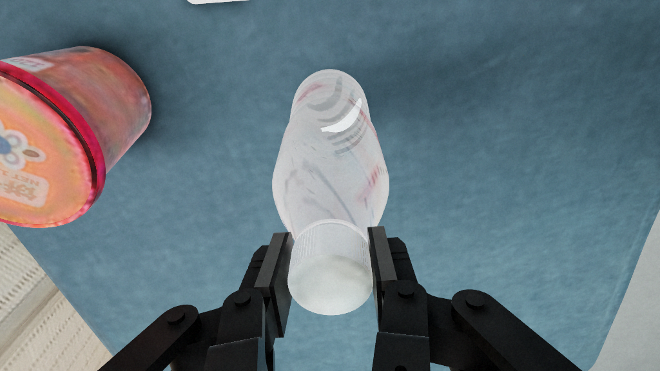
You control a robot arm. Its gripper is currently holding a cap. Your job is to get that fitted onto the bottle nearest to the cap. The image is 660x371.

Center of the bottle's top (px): [331, 252]
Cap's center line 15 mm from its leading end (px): [330, 281]
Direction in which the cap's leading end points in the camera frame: [0.02, -0.49, 0.87]
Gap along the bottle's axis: 2.0 mm
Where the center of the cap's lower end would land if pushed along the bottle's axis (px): [331, 252]
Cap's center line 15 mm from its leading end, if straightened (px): [331, 283]
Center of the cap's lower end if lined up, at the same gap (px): [331, 255]
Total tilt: 3°
